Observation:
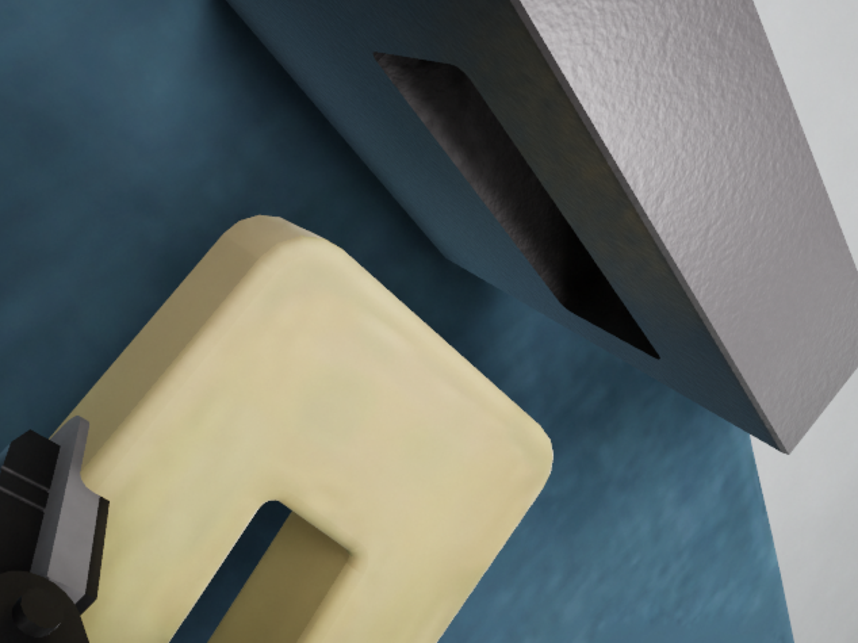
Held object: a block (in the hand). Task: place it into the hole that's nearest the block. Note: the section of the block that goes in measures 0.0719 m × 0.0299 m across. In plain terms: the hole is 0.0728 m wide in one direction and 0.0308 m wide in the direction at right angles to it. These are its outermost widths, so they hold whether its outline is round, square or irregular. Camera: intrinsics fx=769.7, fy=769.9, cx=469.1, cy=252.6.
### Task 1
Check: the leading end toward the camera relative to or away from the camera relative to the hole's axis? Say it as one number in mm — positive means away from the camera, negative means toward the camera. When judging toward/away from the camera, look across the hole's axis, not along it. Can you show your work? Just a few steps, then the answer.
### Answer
Leading end at x=419, y=327, hole at x=524, y=215
Gap along the axis ≈ 26.7 mm
Pushed straight in, it lands at x=514, y=226
Its miss has a component of 14.4 px away from the camera
Scale that way ≈ 1.39 px/mm
Offset = 14.4 / 1.39 = 10.4 mm
Answer: 10.4
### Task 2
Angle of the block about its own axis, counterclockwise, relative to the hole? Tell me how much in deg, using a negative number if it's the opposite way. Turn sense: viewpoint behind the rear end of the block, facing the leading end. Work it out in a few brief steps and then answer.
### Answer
Across its leading end, its midline runs from x=296, y=219 to x=519, y=415
Matched to the hole, that would run from x=304, y=222 to x=509, y=408
So it's rolled about 7° counterclockwise
Answer: 7
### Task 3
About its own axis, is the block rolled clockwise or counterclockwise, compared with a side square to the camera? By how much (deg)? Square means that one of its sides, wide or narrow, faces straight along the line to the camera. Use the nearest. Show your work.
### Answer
Across its leading end, its midline runs from x=296, y=219 to x=519, y=415
Square to the camera, that would run from x=288, y=222 to x=551, y=433
So it's rolled about 30° clockwise
Answer: Clockwise, 30°
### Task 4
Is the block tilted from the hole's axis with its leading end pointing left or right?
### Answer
Left
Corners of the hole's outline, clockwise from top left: x=368, y=50, x=461, y=65, x=664, y=363, x=564, y=308
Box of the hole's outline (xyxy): [368, 50, 664, 363]
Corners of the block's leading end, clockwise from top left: x=273, y=208, x=325, y=232, x=561, y=442, x=483, y=392
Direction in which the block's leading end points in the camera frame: [0.61, -0.76, 0.20]
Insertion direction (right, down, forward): [0.67, -0.71, 0.18]
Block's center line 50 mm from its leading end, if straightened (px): x=223, y=537
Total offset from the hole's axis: 10.4 mm
